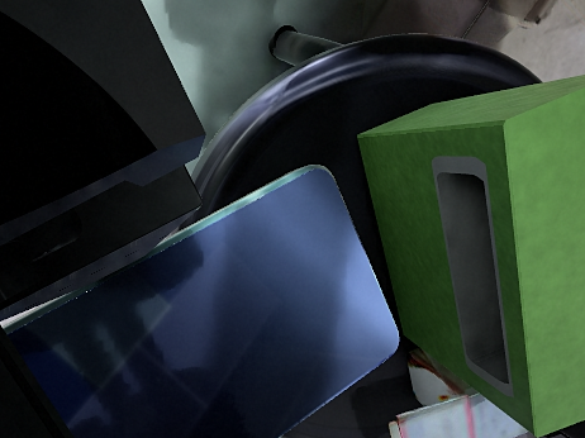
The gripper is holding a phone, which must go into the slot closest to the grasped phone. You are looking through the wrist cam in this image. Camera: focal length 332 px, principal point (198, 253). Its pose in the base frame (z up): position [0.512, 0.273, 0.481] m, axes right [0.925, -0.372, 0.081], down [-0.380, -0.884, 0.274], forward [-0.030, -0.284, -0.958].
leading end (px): (357, 255)
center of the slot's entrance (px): (473, 282)
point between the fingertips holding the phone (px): (184, 363)
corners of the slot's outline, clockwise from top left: (435, 171), (483, 175), (509, 387), (467, 358)
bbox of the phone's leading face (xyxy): [310, 165, 404, 339]
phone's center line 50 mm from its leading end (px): (253, 321)
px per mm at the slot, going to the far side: 1.8
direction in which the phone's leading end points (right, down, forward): [0.86, -0.48, 0.20]
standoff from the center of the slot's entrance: 35 mm
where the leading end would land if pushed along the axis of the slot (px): (441, 221)
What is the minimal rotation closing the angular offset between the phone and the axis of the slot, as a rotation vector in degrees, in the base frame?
[0, -14, -3]
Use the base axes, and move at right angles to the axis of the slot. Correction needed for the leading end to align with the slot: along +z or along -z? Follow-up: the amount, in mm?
+z, 11 mm
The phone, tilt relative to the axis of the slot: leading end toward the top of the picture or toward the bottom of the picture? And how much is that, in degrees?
up, 10 degrees
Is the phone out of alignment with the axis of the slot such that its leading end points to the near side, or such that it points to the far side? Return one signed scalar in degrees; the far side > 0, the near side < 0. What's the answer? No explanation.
11
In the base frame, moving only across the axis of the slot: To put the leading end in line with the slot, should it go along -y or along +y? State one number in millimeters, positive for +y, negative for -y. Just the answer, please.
-24
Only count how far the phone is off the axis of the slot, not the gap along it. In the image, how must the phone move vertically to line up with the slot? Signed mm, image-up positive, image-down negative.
-26 mm
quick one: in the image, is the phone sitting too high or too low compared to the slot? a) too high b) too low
a
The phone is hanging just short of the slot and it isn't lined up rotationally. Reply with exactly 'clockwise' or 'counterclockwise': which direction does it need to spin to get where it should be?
clockwise
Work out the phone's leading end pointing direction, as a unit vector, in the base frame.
[0.97, 0.05, -0.25]
